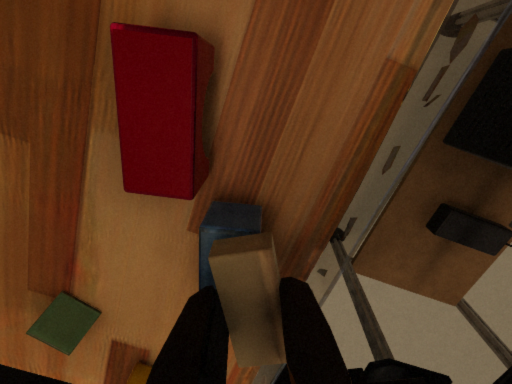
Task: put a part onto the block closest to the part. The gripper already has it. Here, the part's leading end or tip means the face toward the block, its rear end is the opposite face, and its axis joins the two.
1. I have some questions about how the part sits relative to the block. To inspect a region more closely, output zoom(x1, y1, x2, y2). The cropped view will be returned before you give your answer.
zoom(150, 184, 350, 384)
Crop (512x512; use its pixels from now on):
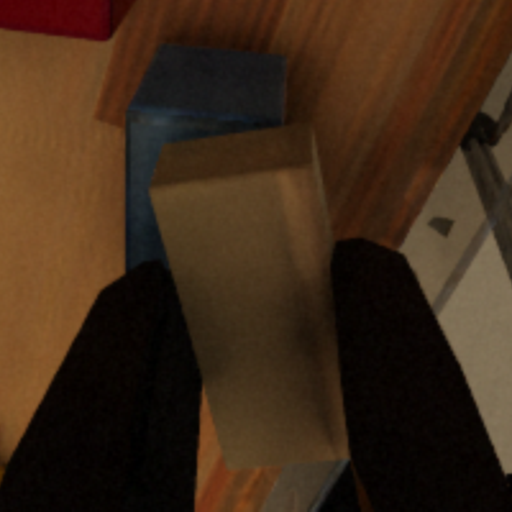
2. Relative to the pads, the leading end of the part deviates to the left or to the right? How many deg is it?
Right, 1°
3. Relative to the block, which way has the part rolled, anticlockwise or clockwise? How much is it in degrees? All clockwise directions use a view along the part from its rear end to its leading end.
Anticlockwise, 16°
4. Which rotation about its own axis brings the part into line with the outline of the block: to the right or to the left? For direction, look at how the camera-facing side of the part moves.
Right
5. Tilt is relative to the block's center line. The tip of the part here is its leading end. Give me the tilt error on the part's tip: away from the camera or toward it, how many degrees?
Away from the camera, 4°
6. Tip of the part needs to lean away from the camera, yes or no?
No
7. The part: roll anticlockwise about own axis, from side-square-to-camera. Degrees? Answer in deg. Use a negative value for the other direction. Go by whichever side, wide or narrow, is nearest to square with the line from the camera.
14
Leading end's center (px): (269, 277)
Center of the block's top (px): (196, 257)
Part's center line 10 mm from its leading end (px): (266, 318)
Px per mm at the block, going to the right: 5.4
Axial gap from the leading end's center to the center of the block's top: 3.5 mm
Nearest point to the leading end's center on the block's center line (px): (193, 271)
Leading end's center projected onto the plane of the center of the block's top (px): (270, 263)
